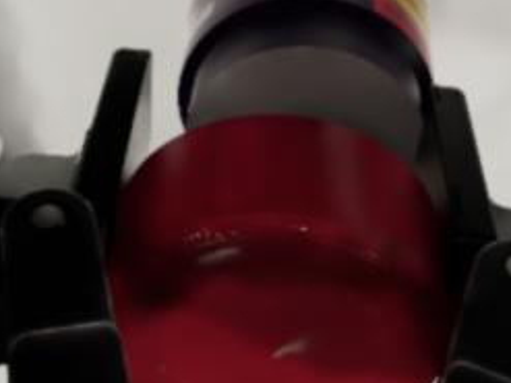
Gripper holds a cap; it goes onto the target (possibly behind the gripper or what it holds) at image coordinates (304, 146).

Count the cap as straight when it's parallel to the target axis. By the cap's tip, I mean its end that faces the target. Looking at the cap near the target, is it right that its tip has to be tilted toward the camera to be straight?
No
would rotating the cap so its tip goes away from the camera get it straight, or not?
yes
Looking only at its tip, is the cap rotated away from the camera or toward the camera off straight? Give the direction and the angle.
Toward the camera, 2°
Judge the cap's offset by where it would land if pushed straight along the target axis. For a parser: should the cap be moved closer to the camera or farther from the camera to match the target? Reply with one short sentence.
It should be moved closer to the camera.
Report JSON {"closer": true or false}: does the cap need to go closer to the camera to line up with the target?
{"closer": true}
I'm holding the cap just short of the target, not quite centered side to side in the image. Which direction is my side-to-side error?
Leftward.
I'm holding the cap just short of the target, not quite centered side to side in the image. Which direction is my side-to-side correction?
Rightward.
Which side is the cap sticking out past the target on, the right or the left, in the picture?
left
